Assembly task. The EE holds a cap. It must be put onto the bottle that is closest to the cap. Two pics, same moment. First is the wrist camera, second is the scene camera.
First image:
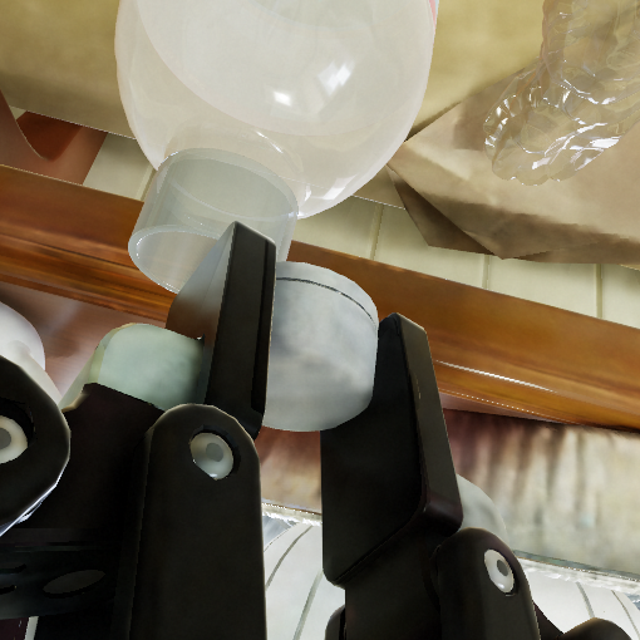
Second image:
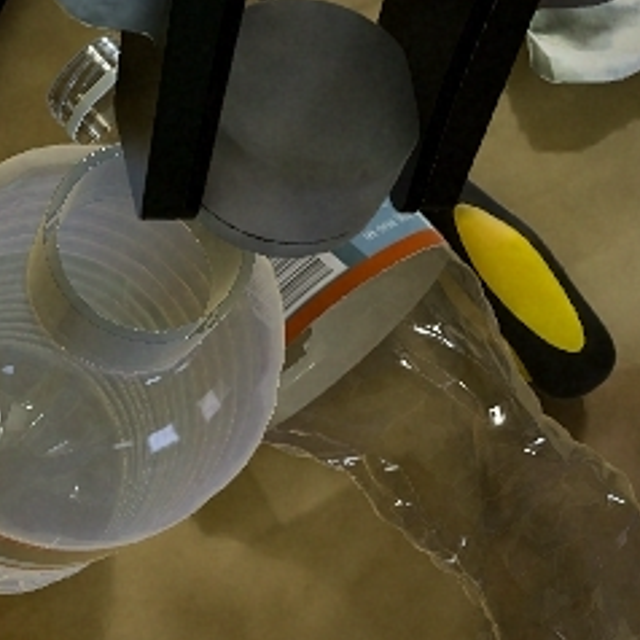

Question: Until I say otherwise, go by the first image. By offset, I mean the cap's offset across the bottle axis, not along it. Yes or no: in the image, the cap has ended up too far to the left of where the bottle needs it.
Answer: No

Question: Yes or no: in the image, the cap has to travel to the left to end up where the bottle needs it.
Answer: Yes

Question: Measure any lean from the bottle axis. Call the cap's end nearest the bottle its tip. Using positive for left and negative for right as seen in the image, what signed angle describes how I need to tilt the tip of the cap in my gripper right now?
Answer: -2°

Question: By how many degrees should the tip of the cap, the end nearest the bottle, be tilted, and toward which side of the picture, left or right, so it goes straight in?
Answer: 2° to the right

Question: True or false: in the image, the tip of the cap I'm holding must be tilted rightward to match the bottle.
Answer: True

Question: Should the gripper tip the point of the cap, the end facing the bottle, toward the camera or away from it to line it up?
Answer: Toward the camera

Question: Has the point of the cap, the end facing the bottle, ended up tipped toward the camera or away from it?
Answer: Away from it
